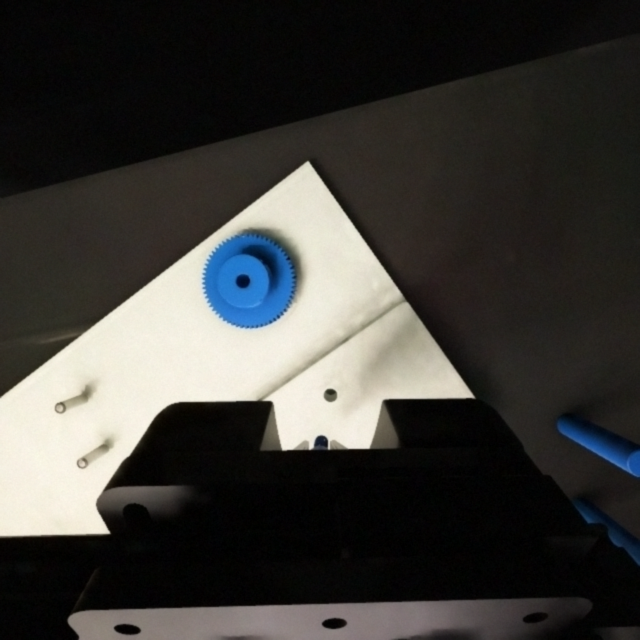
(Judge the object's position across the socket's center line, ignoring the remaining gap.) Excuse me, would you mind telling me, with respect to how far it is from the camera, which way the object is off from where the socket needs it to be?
Too far from the camera

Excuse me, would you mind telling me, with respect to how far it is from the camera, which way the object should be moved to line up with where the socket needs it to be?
Nearer the camera

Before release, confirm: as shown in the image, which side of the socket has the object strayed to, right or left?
Left

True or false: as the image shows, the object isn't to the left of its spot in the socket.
False

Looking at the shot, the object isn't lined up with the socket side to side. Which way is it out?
Left
